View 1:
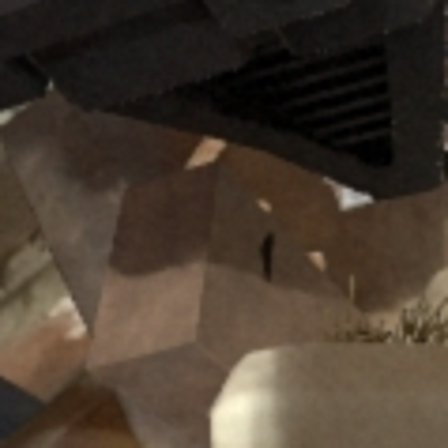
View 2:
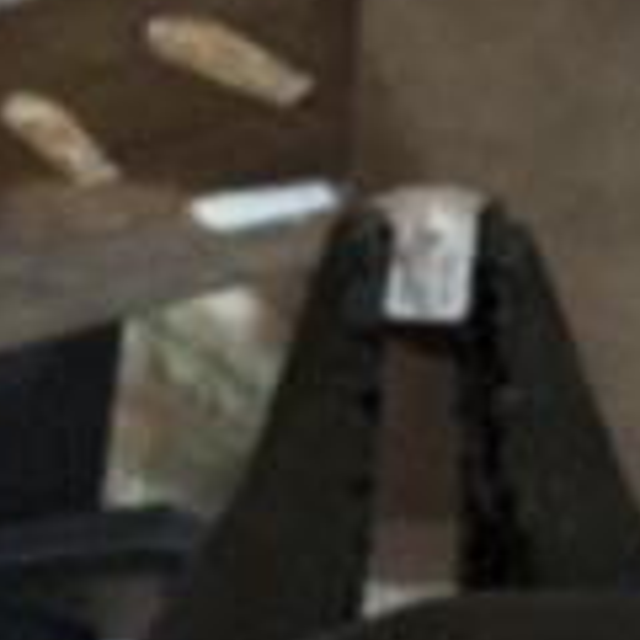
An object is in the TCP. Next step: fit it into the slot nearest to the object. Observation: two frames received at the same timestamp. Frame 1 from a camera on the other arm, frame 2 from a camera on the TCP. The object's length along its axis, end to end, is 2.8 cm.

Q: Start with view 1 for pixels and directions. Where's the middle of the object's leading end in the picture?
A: (342, 194)

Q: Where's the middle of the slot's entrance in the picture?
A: (266, 253)

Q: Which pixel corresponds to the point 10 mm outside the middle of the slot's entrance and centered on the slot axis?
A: (304, 243)

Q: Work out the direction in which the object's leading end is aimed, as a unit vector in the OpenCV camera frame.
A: [-0.88, 0.31, 0.36]

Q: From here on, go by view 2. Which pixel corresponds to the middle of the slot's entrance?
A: (439, 339)

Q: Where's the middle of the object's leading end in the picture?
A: (421, 314)

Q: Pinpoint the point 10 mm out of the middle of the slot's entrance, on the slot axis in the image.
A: (444, 301)

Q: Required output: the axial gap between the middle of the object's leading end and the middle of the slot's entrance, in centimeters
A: 2.44 cm

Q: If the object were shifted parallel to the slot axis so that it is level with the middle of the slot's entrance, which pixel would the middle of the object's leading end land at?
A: (411, 408)

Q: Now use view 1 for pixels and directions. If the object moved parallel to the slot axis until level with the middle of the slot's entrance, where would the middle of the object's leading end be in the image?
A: (247, 221)

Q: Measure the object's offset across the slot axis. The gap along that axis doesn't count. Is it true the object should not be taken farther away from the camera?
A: No

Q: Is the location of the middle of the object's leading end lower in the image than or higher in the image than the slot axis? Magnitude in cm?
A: higher, 0.83 cm

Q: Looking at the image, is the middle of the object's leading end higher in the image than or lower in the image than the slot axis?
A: higher

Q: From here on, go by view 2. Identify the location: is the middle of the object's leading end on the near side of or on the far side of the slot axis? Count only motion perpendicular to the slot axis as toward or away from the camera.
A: near side

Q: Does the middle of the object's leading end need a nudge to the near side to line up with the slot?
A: no
